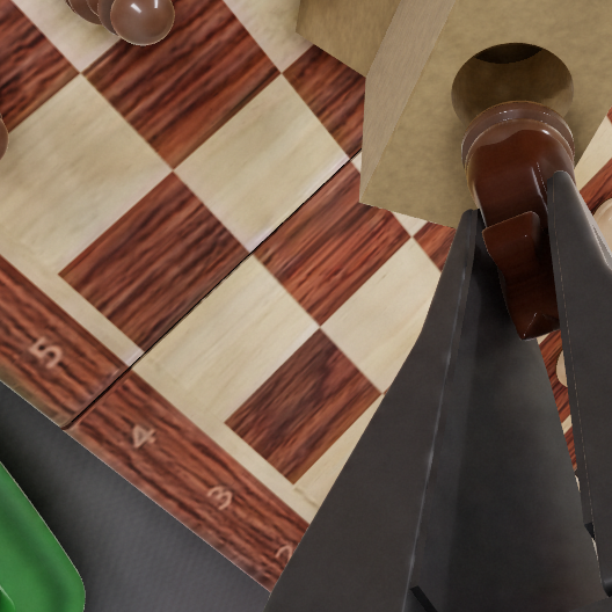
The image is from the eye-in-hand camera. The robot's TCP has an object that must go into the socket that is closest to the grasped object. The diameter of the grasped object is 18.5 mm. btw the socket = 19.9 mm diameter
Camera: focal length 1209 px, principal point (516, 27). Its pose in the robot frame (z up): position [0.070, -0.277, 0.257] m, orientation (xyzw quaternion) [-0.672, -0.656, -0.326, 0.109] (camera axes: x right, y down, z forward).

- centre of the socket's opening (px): (512, 93)
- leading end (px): (517, 145)
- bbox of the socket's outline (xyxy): [451, 42, 573, 141]
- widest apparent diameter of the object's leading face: 112 px
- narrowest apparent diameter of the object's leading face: 87 px
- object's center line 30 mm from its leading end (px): (532, 276)
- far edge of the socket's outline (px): (518, 141)
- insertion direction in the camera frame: [-0.07, -0.55, 0.83]
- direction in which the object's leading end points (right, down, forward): [-0.07, -0.55, 0.83]
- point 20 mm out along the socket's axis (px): (522, 174)
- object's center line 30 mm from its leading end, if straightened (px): (532, 277)
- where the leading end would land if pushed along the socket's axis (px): (516, 135)
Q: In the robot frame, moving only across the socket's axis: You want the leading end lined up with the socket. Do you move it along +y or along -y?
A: -y
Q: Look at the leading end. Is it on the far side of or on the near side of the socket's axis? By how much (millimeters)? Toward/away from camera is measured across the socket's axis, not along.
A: far side, 8.7 mm
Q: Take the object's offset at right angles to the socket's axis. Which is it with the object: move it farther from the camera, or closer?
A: Move it closer to the camera, 8.7 mm.
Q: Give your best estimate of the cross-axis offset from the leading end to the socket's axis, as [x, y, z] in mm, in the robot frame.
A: [-8.3, -2.4, 1.3]
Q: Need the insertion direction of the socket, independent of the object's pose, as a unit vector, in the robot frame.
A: [-0.27, 0.48, -0.83]
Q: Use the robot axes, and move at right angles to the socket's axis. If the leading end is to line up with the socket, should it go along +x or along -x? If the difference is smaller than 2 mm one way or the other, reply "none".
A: -x
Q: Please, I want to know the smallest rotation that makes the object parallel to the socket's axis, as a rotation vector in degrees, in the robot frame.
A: [0, 0, 0]
